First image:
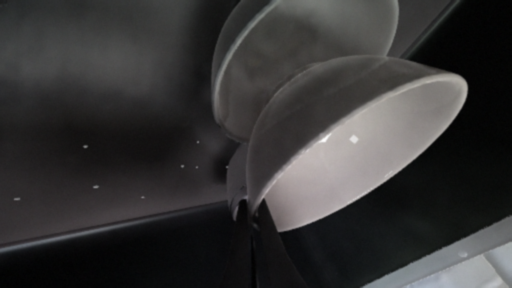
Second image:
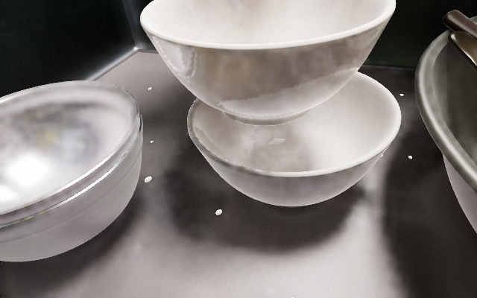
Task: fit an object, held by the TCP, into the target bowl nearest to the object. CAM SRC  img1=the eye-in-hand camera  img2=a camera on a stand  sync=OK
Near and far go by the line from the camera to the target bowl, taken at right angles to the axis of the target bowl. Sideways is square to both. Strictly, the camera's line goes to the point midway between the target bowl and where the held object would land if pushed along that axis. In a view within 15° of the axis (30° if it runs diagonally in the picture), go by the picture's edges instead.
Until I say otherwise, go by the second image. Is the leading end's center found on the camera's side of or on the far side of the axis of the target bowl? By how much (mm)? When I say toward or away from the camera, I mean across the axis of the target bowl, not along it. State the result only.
Far side, 2.4 mm
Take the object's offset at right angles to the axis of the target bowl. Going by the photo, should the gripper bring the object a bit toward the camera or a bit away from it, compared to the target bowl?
A bit toward the camera, 2.4 mm.
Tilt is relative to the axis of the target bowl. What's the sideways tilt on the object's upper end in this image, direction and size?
Right, 1.5°
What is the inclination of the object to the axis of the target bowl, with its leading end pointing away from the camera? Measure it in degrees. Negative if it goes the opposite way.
-0.3
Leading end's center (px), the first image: (301, 100)
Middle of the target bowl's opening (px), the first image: (308, 80)
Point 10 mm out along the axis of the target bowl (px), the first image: (318, 92)
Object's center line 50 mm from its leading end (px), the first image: (352, 166)
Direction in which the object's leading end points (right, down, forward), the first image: [-0.43, -0.74, 0.52]
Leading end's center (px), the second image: (266, 100)
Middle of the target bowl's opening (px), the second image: (289, 105)
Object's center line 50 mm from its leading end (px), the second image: (263, 7)
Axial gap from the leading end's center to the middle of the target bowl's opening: 2.7 mm
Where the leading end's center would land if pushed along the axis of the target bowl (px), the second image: (266, 104)
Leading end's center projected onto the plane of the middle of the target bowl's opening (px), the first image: (298, 97)
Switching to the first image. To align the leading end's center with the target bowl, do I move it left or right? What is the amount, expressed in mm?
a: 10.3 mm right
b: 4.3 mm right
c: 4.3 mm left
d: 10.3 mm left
a
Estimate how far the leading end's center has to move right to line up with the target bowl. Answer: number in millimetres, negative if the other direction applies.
+10.3
